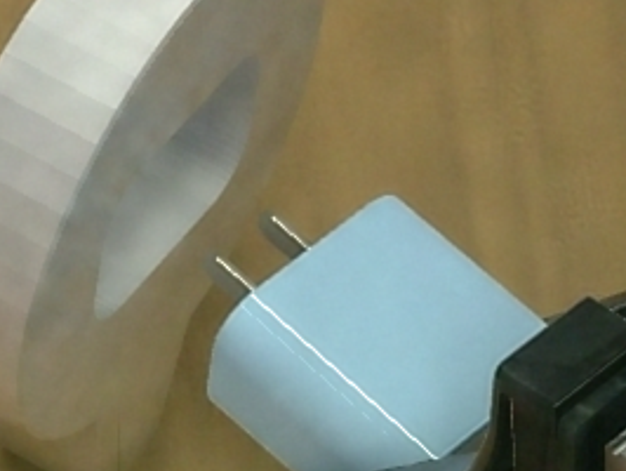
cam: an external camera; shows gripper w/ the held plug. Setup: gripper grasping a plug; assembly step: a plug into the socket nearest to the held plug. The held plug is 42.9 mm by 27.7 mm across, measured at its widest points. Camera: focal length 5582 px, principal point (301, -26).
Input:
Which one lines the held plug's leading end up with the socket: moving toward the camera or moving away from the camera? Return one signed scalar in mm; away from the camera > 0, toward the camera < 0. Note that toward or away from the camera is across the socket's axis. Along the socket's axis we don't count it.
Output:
-7
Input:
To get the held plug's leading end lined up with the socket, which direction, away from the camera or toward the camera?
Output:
toward
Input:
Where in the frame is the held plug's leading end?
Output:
(233, 237)
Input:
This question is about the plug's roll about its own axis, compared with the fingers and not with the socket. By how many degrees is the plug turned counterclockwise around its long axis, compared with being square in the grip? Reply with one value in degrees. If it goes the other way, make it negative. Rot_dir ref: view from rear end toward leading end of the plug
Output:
2
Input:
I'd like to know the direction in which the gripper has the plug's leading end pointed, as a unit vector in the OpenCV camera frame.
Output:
[-0.71, -0.59, 0.40]
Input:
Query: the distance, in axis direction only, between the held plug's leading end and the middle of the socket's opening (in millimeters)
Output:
10
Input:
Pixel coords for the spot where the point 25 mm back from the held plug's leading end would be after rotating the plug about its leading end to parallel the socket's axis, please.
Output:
(364, 307)
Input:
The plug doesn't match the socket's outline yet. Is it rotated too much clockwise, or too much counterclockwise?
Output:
It's rotated too much counterclockwise.
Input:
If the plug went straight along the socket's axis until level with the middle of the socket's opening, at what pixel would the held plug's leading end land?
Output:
(180, 209)
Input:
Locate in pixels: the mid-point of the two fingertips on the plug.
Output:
(390, 405)
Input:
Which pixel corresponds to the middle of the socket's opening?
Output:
(178, 186)
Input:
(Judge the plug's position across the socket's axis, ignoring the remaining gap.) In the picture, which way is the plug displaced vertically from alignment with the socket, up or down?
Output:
Down
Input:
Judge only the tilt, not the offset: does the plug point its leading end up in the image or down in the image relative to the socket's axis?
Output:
up
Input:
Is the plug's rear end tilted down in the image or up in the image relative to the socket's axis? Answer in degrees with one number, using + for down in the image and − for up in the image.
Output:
12
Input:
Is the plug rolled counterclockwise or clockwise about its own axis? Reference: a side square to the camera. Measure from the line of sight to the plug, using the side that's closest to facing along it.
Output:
clockwise
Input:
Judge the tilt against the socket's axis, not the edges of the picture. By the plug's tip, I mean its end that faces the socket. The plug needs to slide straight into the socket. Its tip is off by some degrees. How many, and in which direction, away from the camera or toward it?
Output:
6 degrees, away from the camera.
